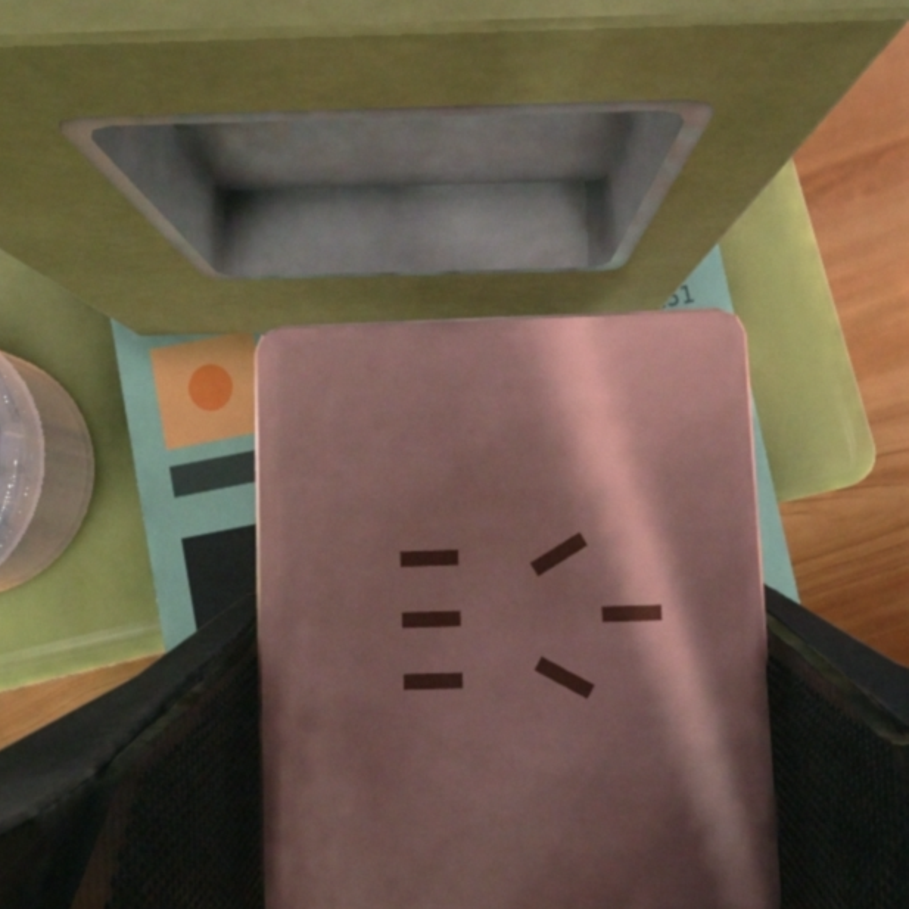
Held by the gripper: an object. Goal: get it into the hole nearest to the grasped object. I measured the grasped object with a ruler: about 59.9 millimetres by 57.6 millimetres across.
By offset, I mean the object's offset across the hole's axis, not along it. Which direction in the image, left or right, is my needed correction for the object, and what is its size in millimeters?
Left, 12.7 mm
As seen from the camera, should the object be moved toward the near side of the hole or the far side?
near
